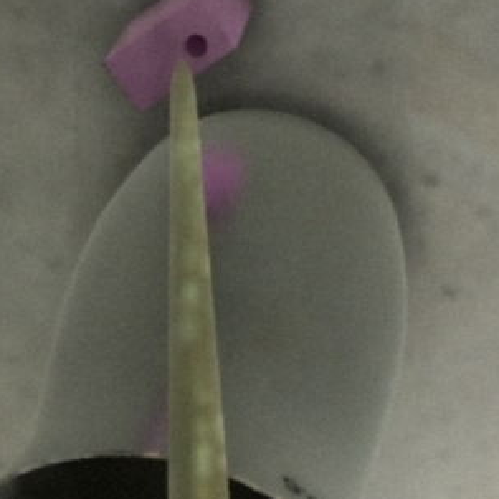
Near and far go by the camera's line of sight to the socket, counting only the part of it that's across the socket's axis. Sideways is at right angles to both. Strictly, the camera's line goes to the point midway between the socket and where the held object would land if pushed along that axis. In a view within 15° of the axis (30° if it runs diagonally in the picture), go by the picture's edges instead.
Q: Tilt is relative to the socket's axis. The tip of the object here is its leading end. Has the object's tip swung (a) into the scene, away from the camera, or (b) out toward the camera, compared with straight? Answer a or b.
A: a
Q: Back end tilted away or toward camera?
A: toward
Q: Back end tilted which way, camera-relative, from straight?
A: Toward the camera.
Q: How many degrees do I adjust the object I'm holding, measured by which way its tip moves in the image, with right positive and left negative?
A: 9°
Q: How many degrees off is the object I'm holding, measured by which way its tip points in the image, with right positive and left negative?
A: -9°
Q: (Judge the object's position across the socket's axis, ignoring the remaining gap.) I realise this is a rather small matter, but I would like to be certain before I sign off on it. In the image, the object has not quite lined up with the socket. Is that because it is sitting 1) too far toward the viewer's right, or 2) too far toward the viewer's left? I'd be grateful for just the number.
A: 2
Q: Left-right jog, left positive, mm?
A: -1.0 mm
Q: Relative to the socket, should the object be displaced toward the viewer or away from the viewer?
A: Toward the viewer
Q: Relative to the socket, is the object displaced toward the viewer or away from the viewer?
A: Away from the viewer
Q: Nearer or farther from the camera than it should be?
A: farther
